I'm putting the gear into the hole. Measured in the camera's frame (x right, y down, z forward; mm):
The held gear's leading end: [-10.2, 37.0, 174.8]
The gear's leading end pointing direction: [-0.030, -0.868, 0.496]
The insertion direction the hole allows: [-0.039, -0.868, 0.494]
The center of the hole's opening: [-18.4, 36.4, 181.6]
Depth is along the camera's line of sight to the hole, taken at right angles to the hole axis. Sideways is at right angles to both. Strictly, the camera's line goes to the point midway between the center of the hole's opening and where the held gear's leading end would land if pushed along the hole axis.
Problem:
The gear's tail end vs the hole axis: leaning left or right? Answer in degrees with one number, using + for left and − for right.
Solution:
1

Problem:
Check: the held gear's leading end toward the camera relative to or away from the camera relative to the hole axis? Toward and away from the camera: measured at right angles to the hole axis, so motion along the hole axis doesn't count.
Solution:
Toward

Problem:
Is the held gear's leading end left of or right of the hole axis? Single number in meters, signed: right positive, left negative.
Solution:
0.0077

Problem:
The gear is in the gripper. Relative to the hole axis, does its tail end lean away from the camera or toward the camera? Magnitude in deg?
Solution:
0 degrees
